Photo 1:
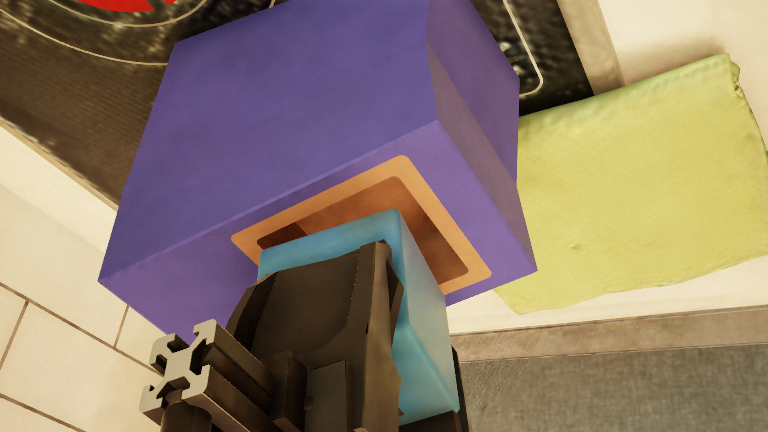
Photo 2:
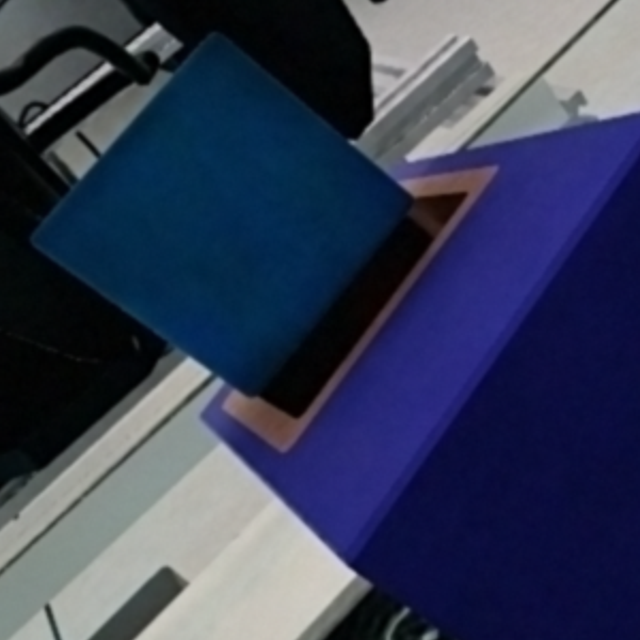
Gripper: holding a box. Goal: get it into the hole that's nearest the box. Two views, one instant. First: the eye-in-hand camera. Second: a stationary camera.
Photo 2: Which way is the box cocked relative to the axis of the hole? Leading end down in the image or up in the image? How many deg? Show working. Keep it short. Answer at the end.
Leading end at (318, 281)
20 mm back along its center line: (189, 181)
If it were straight, that would be at (189, 180)
The difference has a component of 0.5 px down in the image
At about 8.39 px/mm, that's 0.5 / 8.39 = 0.1 mm
Its back end leans asin(0.1 / 20) = 0° that way
Final answer: 0°

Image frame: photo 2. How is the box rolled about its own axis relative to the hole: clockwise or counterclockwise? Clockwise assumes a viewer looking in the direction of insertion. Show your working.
Across its leading end, its midline runs from (240, 375) to (393, 190)
Matched to the hole, that would run from (243, 378) to (388, 190)
So it's rolled about 8° clockwise
Final answer: clockwise

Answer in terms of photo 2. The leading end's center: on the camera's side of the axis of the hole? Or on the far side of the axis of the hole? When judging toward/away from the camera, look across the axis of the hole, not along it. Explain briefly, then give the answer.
Photo 2: leading end at (318, 281), hole at (348, 296)
Photo 1: leading end at (355, 273), hole at (365, 256)
Let g be the gap along the axis, d the offset away from photo 2's camera, and s the offset downward in photo 2
s ≈ 0.9 mm
In photo 2 it looks 4.2 mm out along the axis: 0.97 g + 0.23 d = 4.2
In photo 1 it looks -2.2 mm across the axis (right is positive): 0.93 d - 0.37 s = -2.2
Solving: g = 4.8 mm, d = -2.0 mm
Final answer: camera's side
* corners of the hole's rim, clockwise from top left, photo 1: (253, 240), (396, 174), (470, 272), (339, 324)
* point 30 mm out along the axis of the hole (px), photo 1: (369, 373)
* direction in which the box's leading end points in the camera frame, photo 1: [-0.04, -0.69, 0.72]
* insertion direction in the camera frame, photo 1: [-0.05, -0.69, 0.72]
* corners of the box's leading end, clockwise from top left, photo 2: (370, 182), (420, 199), (252, 405), (231, 350)
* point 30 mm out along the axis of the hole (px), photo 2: (158, 146)
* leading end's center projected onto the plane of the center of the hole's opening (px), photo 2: (347, 304)
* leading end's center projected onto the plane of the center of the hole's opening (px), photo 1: (354, 256)
